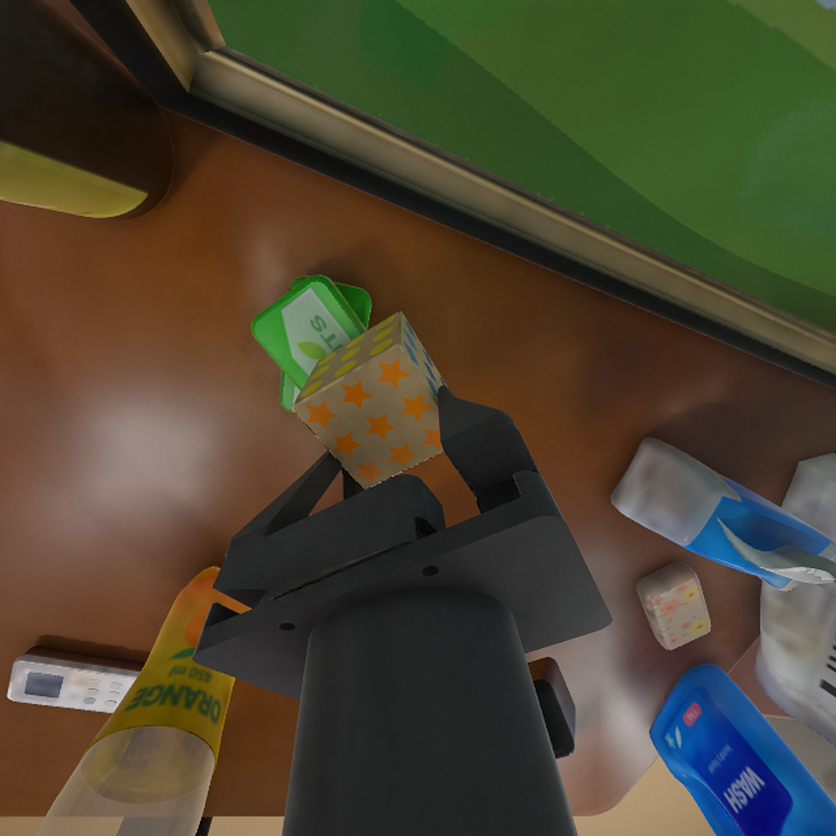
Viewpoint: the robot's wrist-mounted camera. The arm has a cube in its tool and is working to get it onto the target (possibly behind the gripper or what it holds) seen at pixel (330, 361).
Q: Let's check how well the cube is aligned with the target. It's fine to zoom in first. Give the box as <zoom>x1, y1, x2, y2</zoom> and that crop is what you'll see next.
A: <zoom>170, 120, 570, 520</zoom>
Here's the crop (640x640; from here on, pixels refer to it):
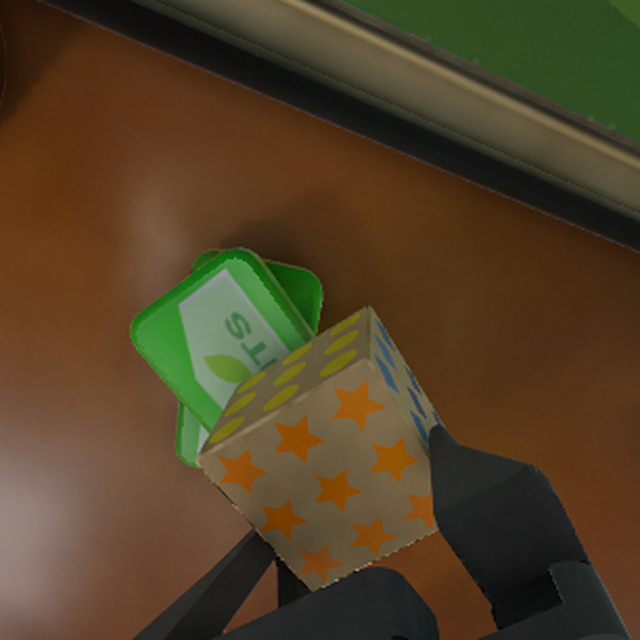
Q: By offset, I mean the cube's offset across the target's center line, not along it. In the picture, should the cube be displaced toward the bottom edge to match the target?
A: No
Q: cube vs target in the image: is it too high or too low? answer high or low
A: low
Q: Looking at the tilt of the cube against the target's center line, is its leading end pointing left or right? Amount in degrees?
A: Right, 6°
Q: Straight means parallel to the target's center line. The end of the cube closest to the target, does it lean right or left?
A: It leans right.
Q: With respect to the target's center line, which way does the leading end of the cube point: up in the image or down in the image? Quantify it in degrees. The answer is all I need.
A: Up, 8°
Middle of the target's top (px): x=257, y=386
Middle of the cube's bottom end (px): x=345, y=410
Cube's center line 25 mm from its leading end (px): x=341, y=441
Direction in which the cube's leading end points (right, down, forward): [-0.03, -0.50, 0.87]
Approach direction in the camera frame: [-0.14, -0.37, 0.92]
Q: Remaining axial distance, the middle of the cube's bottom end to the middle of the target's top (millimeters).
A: Unclear when looking along the axis: probably 0 to 22 mm. A look from the side would settle it.
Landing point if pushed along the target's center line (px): x=343, y=402
